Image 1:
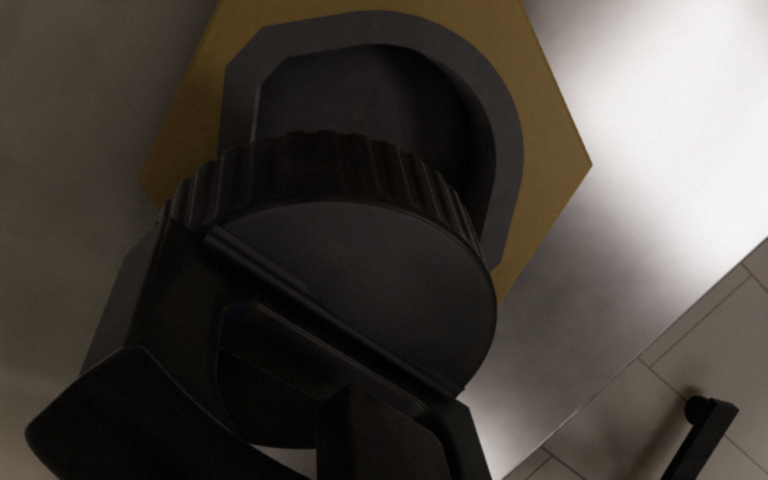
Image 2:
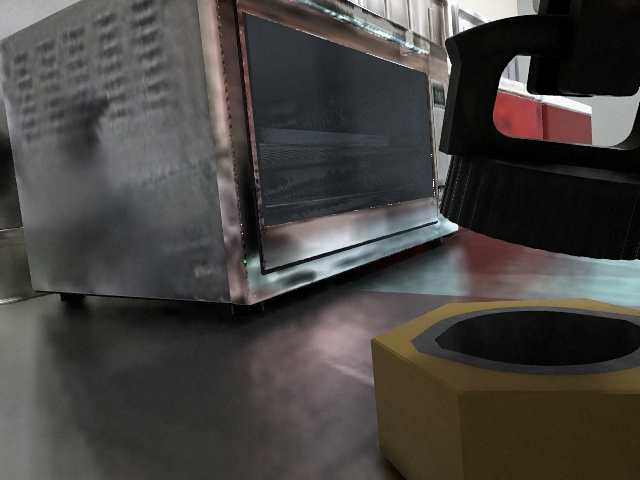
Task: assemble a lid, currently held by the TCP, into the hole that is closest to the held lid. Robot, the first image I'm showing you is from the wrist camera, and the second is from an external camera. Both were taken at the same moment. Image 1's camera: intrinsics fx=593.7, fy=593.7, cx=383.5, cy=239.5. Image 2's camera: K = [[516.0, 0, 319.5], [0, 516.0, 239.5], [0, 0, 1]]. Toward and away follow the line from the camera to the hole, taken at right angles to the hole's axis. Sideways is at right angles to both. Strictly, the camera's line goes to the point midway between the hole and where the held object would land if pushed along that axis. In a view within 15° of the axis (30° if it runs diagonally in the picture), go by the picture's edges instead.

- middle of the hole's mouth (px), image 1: [375, 173]
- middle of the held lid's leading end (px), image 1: [317, 270]
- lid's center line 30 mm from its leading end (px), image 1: [324, 378]
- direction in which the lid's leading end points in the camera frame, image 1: [-0.13, -0.60, 0.79]
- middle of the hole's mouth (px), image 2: [536, 333]
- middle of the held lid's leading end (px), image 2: [539, 227]
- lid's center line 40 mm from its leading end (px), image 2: [568, 108]
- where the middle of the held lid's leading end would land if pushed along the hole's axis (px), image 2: [545, 350]
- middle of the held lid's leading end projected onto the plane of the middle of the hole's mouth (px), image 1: [313, 208]
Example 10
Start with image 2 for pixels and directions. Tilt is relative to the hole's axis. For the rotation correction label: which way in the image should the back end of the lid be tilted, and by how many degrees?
Left, 14.8°
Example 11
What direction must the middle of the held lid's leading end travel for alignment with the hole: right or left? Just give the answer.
left
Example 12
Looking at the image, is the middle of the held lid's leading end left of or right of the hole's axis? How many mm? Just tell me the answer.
right, 3 mm
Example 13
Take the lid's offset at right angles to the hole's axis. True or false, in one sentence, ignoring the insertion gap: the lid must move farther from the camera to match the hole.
True, it must move farther from the camera.
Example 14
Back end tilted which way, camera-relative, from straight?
Toward the camera.
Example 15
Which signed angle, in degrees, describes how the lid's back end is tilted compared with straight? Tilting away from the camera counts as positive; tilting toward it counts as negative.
-5.3°
